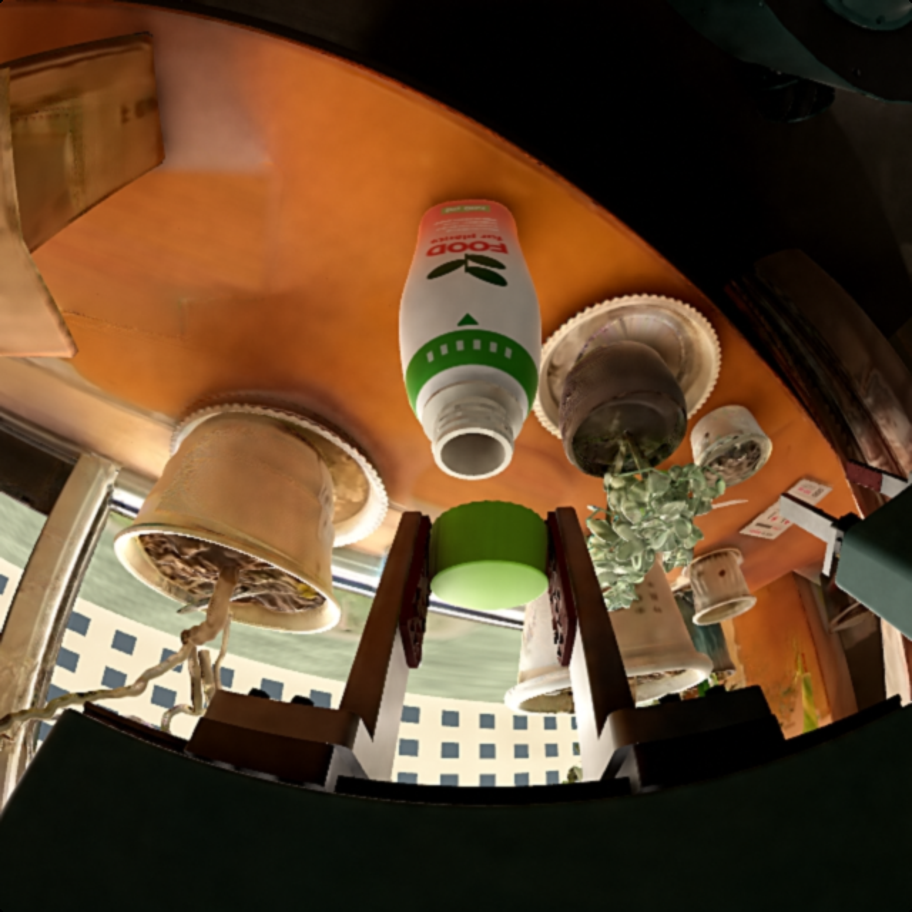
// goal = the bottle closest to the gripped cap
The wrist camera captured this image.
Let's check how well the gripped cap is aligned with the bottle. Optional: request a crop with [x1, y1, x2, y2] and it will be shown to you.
[320, 400, 570, 650]
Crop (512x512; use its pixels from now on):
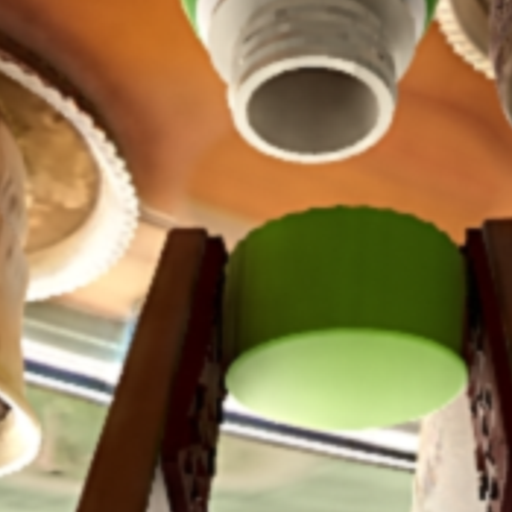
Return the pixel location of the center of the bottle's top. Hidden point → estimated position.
(313, 113)
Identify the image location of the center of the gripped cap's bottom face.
(344, 275)
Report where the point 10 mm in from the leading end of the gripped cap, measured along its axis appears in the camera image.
(346, 342)
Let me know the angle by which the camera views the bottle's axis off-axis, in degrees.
49
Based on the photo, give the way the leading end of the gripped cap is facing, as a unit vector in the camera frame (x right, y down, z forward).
[0.02, -0.74, 0.67]
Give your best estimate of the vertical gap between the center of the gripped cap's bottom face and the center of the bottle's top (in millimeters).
29.9
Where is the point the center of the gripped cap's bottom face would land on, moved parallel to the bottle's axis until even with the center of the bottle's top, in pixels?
(338, 104)
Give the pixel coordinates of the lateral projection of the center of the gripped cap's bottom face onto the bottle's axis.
(315, 282)
